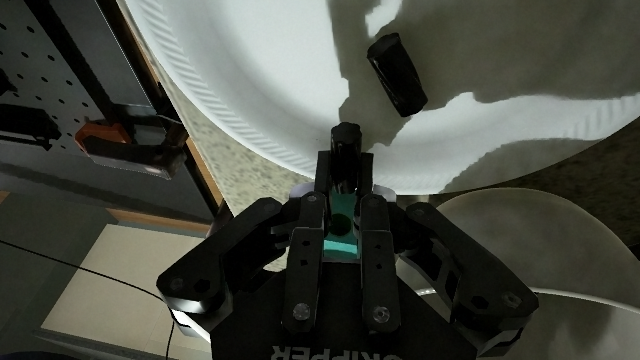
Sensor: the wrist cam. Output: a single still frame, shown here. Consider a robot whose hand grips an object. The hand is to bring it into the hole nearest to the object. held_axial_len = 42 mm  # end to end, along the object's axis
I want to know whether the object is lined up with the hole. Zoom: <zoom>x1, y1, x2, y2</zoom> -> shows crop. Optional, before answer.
<zoom>290, 100, 450, 260</zoom>
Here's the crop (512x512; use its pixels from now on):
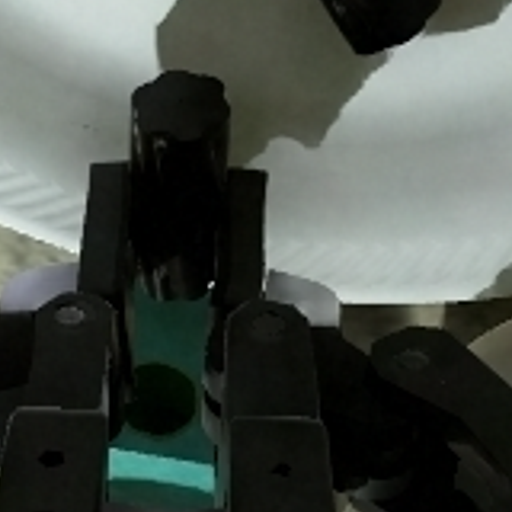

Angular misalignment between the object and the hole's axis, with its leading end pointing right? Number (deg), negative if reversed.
-1

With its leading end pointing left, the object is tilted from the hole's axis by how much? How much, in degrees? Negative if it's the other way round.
+1

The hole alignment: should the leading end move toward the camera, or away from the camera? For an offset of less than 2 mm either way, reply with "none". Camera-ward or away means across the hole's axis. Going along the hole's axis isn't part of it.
toward

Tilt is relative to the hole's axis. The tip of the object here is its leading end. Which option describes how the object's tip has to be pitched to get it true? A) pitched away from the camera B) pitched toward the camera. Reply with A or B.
A

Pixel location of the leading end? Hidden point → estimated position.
x=175, y=273

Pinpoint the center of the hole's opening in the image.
x=156, y=397

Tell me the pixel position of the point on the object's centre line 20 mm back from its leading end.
x=175, y=197

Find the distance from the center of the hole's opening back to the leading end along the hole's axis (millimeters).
38

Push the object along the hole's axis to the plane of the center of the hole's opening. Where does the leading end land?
x=178, y=381
